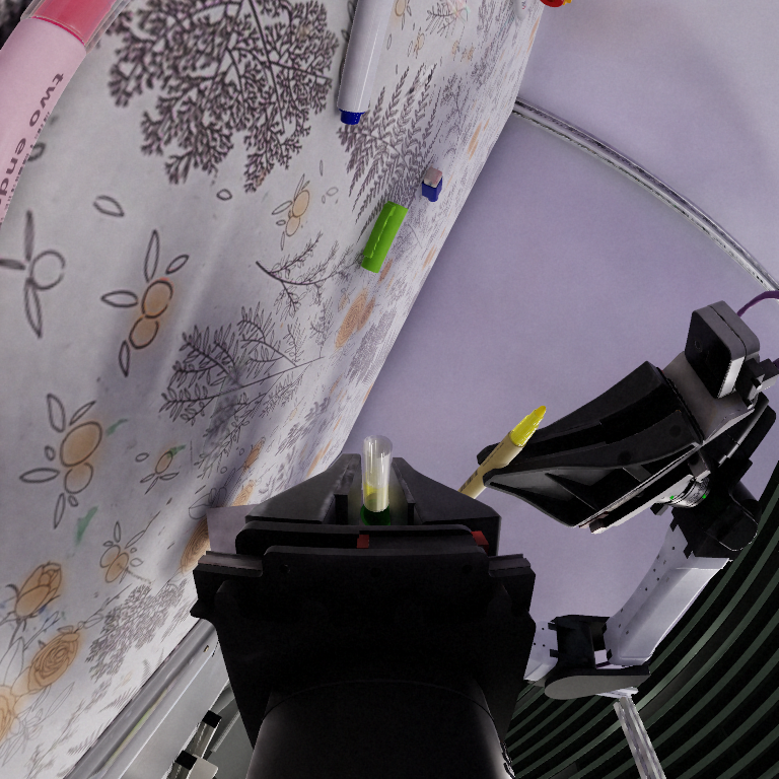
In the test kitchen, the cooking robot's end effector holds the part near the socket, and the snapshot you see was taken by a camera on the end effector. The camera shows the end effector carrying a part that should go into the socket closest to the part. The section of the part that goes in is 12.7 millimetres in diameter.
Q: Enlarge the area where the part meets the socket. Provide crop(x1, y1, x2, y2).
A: crop(340, 420, 460, 540)
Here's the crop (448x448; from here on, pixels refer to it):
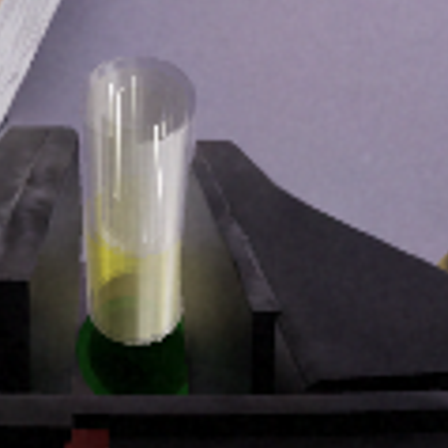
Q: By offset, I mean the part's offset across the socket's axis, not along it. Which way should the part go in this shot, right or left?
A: It should go right.
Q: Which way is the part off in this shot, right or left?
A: It's off to the left.
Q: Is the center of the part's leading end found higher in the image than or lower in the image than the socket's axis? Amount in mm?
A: Higher, 2.7 mm
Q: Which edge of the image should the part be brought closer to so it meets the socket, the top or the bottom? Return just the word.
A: bottom
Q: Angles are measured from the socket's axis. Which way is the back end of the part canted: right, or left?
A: It's canted left.
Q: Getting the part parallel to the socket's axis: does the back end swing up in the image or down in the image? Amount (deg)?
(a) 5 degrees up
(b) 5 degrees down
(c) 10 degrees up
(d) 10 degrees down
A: d
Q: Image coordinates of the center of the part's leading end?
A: (135,305)
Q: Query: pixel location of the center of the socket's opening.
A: (140,355)
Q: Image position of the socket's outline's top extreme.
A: (141,307)
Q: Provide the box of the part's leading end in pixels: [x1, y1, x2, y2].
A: [87, 267, 183, 345]
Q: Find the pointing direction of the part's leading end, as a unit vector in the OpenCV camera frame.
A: [-0.03, 0.79, 0.62]
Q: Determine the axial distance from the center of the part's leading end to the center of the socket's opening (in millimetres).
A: 9.5 mm
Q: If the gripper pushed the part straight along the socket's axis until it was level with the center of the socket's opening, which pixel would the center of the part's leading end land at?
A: (116,334)
